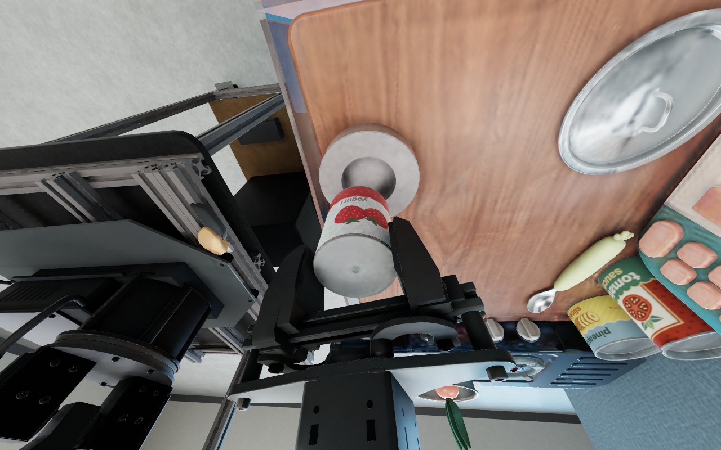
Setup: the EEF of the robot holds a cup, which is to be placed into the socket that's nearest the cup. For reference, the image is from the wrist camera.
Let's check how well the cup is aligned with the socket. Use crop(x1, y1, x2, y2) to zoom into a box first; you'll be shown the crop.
crop(280, 110, 490, 320)
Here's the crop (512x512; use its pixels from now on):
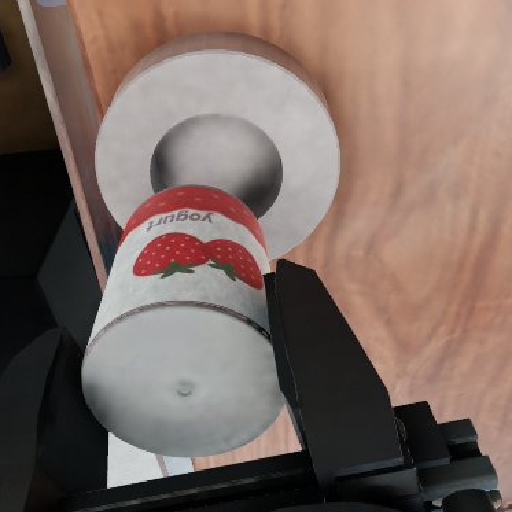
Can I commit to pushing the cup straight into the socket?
Not yet. Tilt the cup's tail end 7.2° further from the camera, pivoting on its leading end. Move the cup 4.8 mm to the right and 8.2 mm nearer to the camera. Then guide it straight in.
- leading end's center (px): (193, 249)
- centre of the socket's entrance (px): (215, 177)
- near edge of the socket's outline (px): (222, 113)
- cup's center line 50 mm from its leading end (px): (186, 359)
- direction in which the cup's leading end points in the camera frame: [0.03, -0.55, 0.84]
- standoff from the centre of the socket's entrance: 31.2 mm
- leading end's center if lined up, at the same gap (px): (211, 229)
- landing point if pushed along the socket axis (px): (199, 196)
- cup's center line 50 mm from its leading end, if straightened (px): (178, 377)
